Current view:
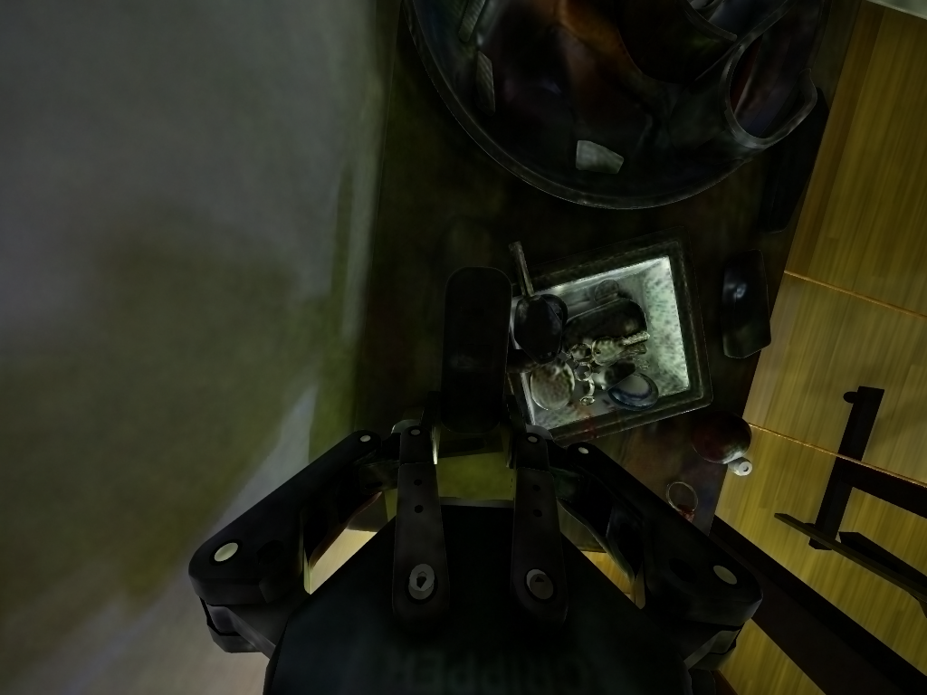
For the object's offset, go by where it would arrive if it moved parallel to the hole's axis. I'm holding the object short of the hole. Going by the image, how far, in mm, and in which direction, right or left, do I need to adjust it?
9.1 mm, left

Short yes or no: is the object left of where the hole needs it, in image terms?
No

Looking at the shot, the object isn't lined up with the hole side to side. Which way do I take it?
Left

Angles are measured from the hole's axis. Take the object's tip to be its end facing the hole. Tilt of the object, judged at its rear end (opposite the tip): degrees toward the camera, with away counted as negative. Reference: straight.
2°

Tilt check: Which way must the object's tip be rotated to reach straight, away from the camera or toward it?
The tip must be rotated 2° toward the camera.

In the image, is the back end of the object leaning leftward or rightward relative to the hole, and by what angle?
Rightward, 8°

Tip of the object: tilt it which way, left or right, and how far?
8° to the right
